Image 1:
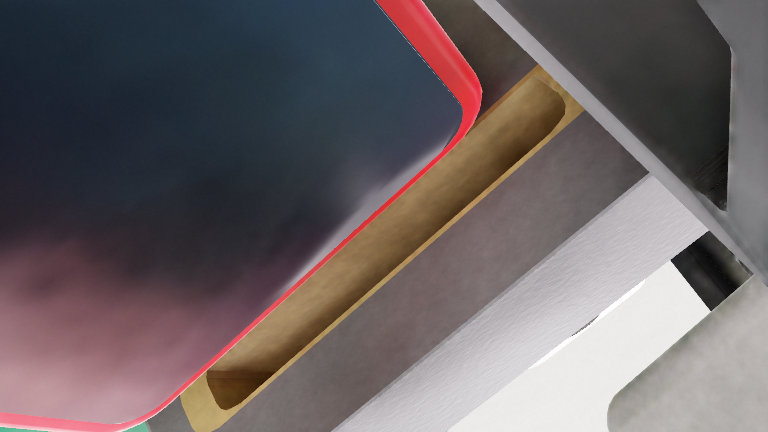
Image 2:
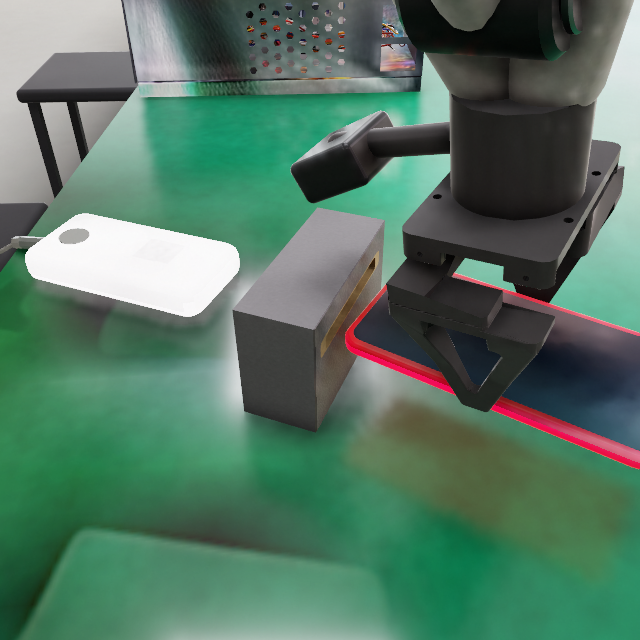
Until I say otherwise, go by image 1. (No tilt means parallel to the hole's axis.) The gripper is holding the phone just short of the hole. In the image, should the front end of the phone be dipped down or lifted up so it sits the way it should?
up
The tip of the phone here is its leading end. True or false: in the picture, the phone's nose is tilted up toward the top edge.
False
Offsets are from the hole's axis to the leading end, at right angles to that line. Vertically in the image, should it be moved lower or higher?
Higher
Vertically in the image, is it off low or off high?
Low
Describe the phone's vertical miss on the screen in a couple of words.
Too far down
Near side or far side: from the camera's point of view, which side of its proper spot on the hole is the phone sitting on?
Far side
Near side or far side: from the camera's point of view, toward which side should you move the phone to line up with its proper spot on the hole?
Near side
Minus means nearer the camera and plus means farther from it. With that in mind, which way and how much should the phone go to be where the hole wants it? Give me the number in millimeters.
-5.8 mm
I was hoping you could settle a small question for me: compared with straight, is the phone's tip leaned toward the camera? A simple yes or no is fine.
No
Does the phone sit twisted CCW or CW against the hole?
It sits twisted 6° CCW.
